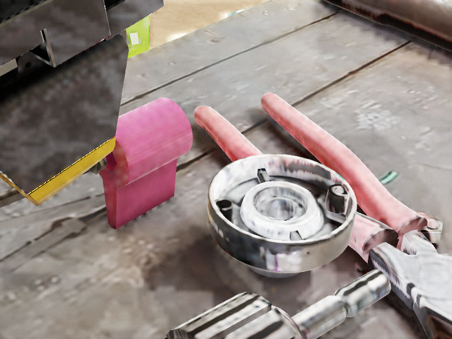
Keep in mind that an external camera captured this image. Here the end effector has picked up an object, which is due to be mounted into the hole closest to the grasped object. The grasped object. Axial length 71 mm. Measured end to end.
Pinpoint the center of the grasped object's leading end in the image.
(101, 160)
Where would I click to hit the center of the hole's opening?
(107, 157)
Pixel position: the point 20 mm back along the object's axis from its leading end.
(59, 176)
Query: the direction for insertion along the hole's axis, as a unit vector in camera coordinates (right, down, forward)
[0.68, -0.39, 0.62]
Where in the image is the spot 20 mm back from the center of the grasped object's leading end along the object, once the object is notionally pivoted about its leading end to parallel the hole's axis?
(60, 180)
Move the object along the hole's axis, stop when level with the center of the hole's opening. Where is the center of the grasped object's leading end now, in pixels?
(106, 157)
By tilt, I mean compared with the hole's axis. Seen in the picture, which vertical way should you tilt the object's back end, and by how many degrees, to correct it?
Down, 4°
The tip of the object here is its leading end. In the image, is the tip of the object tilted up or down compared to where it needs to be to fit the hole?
down
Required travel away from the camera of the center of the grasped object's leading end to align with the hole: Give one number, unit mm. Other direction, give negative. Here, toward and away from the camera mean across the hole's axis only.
-0.5
